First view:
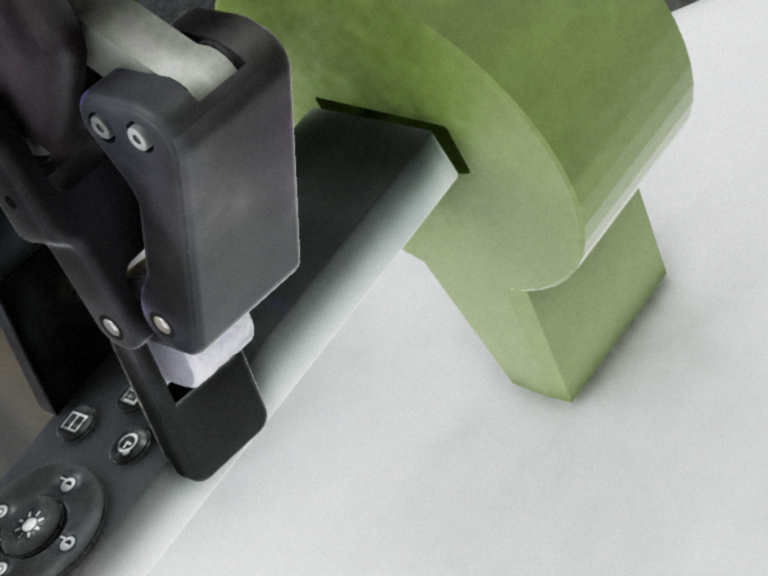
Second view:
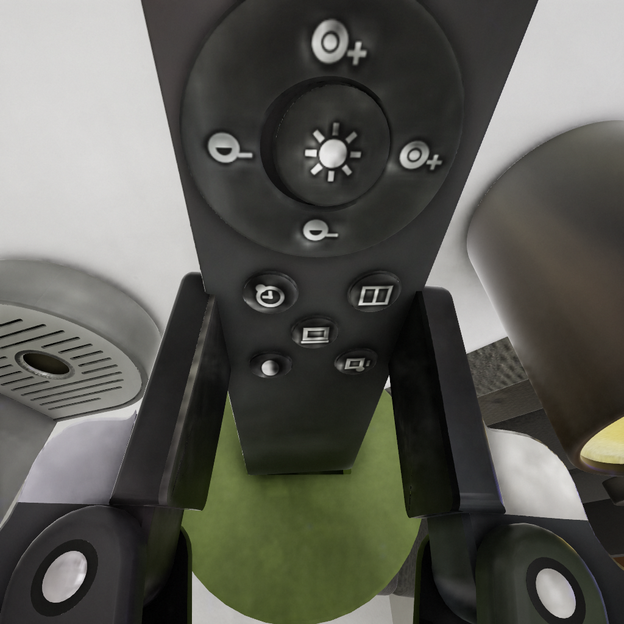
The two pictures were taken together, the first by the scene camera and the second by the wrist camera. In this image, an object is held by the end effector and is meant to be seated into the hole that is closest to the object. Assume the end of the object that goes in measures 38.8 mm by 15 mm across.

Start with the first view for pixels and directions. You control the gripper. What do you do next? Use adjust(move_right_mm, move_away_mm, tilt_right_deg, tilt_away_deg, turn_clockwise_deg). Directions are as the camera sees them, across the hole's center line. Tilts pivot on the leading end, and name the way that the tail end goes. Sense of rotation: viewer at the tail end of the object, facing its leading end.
adjust(0.4, 0.2, -1, -1, 3)
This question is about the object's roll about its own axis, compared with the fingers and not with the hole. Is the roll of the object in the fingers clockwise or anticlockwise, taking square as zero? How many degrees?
anticlockwise, 5°
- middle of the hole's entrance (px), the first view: (392, 137)
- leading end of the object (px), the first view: (386, 141)
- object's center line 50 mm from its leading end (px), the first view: (247, 313)
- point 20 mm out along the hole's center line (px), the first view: (338, 203)
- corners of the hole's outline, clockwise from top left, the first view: (313, 96), (445, 126), (474, 178), (343, 146)
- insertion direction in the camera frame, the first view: [0.58, -0.72, 0.38]
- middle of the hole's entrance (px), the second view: (299, 453)
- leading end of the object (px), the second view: (299, 452)
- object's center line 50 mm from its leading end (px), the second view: (305, 379)
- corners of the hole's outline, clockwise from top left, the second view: (250, 433), (347, 433), (351, 474), (245, 474)
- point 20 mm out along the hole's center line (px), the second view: (300, 431)
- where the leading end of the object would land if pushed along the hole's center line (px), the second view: (299, 454)
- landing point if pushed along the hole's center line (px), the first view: (391, 135)
